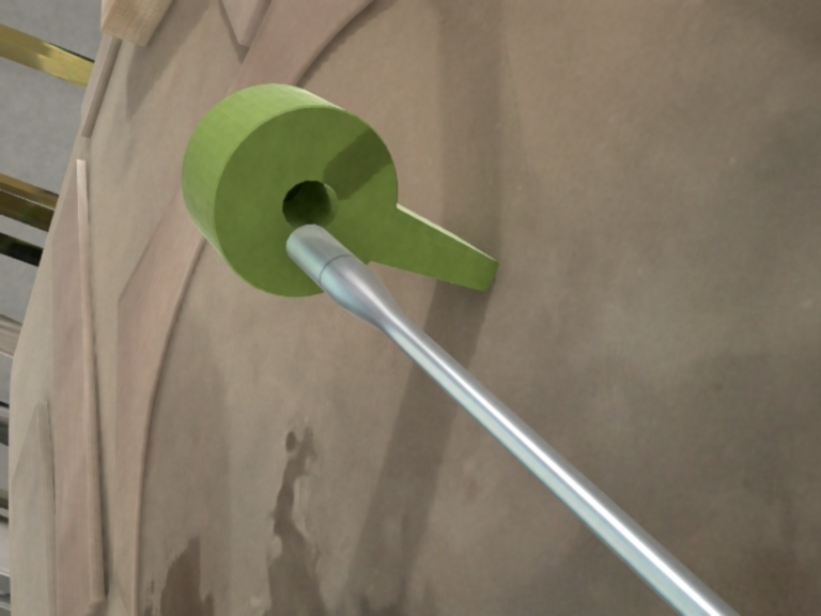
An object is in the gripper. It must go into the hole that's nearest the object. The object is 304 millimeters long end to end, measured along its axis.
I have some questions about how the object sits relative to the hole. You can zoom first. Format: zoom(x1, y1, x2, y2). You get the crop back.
zoom(170, 100, 380, 310)
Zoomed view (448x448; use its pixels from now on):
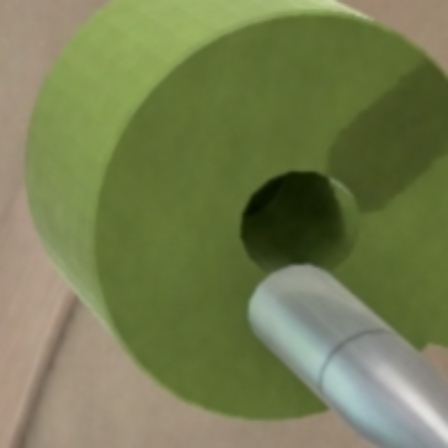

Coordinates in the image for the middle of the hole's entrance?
[301, 226]

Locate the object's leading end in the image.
[294, 305]

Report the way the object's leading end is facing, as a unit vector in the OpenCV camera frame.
[-0.58, -0.50, 0.65]

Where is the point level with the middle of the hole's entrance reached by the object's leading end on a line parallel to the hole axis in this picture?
[258, 274]

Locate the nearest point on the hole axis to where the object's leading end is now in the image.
[338, 255]

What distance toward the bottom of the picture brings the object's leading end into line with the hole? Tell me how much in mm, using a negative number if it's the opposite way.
-6.3

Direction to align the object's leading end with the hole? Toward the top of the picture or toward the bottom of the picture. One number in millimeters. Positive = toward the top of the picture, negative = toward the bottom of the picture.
6.3

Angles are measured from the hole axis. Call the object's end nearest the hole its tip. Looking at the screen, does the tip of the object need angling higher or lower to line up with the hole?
Lower

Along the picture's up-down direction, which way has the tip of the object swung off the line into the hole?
Upward

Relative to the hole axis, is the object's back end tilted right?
Yes

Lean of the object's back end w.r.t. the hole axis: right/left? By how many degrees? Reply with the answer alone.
6 degrees right
